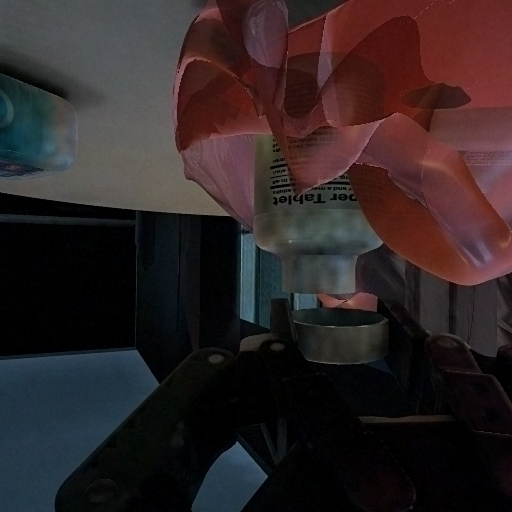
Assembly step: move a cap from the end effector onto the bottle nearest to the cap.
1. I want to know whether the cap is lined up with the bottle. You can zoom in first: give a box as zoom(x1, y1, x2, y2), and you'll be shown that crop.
zoom(230, 180, 470, 420)
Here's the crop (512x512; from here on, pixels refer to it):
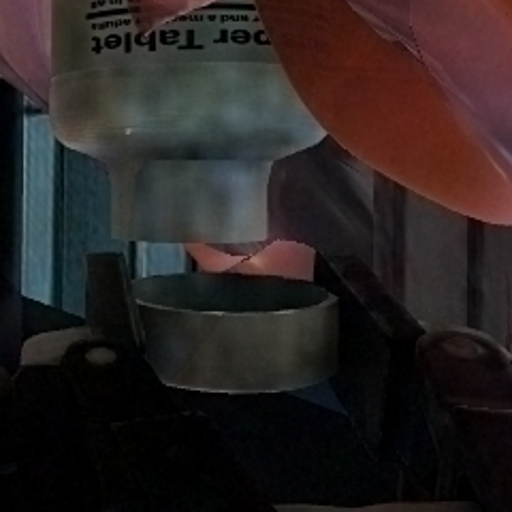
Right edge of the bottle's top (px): (268, 238)
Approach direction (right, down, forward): [0.00, -1.00, 0.02]

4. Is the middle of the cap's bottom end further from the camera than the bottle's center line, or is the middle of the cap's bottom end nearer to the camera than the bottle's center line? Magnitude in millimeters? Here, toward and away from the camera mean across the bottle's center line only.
Unclear from this view: probably between 37.0 mm nearer and 11.0 mm nearer. A closer look or another angle would help.
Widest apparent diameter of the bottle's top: 154 px
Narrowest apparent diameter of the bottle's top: 10 px
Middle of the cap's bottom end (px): (225, 290)
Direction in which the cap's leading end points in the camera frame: [-0.01, -1.00, -0.05]
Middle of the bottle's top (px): (188, 237)
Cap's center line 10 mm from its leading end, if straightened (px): (225, 345)
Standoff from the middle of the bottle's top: 8.5 mm

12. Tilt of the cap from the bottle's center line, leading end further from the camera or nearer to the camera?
Nearer

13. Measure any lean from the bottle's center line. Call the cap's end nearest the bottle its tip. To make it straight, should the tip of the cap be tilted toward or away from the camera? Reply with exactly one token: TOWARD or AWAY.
AWAY
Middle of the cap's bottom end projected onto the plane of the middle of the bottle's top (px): (225, 243)

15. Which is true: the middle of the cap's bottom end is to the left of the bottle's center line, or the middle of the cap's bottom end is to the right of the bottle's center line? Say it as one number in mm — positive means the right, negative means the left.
6.9

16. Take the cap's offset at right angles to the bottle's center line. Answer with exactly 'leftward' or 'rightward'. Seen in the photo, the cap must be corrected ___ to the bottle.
leftward
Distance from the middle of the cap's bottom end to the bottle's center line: 17.0 mm
